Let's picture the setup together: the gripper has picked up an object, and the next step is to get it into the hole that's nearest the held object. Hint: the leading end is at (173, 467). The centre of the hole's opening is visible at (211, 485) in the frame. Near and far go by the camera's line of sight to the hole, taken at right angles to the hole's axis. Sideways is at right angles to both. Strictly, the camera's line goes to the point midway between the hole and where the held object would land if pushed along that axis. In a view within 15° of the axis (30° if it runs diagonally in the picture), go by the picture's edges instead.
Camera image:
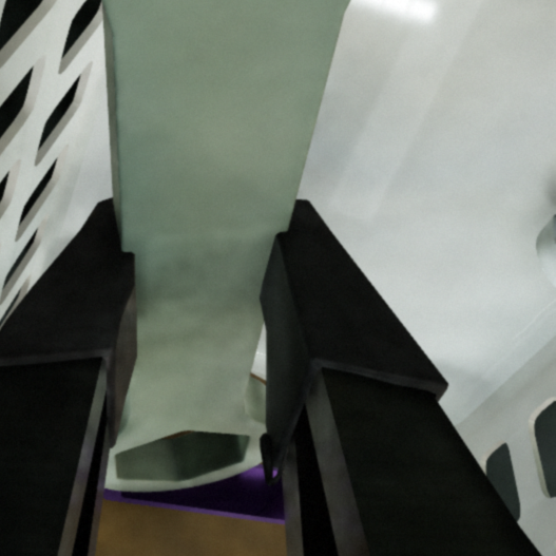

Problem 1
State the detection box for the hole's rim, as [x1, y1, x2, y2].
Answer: [121, 447, 300, 522]
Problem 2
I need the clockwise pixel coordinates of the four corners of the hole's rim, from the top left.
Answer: (122, 447), (295, 473), (300, 522), (121, 497)
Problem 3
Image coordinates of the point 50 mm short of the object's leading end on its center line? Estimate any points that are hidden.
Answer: (185, 361)
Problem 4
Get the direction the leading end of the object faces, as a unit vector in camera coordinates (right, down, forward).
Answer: [-0.02, 0.47, 0.88]
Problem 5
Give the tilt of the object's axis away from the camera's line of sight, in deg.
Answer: 19 degrees
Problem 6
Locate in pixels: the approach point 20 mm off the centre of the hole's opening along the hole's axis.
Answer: (247, 438)
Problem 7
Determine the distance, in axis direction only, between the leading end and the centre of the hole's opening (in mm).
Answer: 2.1 mm
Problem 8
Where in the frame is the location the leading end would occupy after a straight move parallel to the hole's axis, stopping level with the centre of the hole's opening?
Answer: (170, 472)
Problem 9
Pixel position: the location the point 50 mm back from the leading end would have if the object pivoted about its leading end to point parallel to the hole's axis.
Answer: (267, 327)
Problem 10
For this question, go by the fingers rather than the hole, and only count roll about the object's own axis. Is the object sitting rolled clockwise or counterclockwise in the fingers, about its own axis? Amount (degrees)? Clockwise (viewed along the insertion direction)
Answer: counterclockwise, 11 degrees
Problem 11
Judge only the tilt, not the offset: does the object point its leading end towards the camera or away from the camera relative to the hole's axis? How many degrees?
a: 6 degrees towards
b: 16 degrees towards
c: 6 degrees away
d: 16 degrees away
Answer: d
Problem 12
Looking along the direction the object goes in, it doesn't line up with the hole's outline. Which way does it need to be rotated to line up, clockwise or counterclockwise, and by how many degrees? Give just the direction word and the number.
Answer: clockwise 10
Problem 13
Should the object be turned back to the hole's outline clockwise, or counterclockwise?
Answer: clockwise
